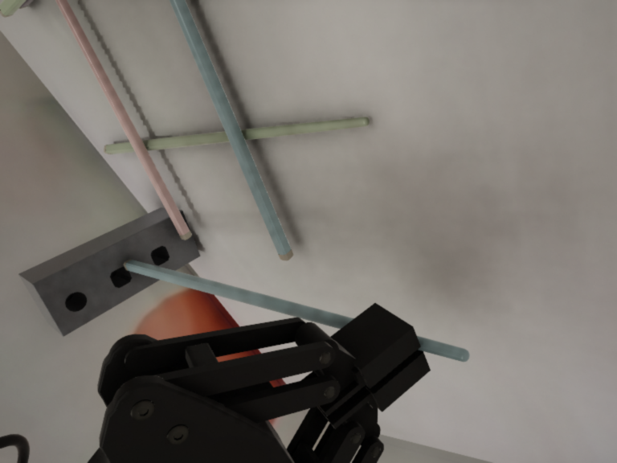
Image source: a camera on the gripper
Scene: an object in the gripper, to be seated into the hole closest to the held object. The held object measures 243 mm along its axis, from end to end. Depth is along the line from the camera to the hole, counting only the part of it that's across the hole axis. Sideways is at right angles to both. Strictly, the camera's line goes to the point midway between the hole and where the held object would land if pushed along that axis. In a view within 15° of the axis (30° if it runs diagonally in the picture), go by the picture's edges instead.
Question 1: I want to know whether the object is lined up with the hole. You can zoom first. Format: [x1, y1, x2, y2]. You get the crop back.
[80, 220, 180, 320]
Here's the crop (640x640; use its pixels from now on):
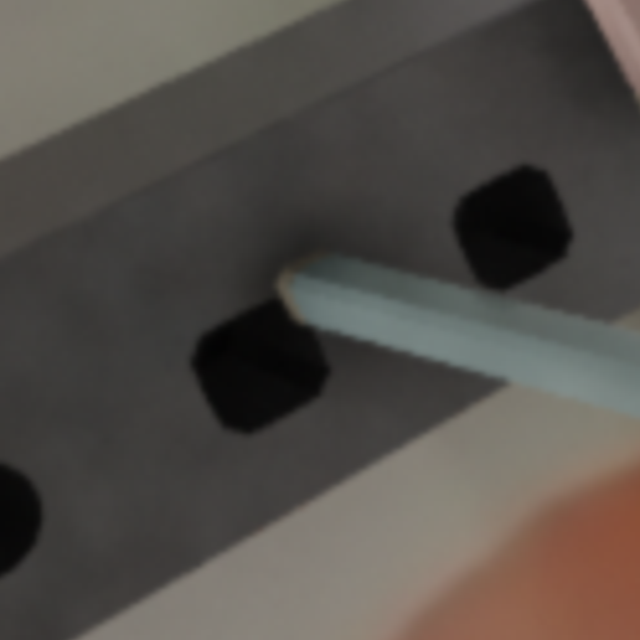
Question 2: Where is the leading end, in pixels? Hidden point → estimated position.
(311, 286)
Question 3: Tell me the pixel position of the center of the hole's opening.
(261, 366)
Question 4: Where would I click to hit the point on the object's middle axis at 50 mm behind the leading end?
(511, 340)
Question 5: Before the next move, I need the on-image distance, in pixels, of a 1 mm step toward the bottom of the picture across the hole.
9.7
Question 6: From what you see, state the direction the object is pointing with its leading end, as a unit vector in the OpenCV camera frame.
[-0.69, -0.04, 0.72]
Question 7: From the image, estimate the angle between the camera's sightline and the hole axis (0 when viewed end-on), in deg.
25°
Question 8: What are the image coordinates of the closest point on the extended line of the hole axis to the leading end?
(265, 367)
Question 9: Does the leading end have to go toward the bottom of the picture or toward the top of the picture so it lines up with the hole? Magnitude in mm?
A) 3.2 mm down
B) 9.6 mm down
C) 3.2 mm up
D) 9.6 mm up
B
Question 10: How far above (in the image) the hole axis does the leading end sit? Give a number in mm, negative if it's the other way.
+9.6
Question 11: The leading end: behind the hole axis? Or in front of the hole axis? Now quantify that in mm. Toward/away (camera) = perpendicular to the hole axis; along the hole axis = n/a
behind, 0.5 mm
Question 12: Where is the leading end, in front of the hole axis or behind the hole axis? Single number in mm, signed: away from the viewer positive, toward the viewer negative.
+0.5
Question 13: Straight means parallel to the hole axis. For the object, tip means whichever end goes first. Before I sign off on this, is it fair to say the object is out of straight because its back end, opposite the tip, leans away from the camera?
No
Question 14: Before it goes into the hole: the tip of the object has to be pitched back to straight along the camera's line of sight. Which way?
Toward the lens
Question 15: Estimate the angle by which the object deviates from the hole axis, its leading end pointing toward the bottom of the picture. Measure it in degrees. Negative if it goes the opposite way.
+2
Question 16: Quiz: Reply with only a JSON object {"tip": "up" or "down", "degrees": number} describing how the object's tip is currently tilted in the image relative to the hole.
{"tip": "down", "degrees": 2}
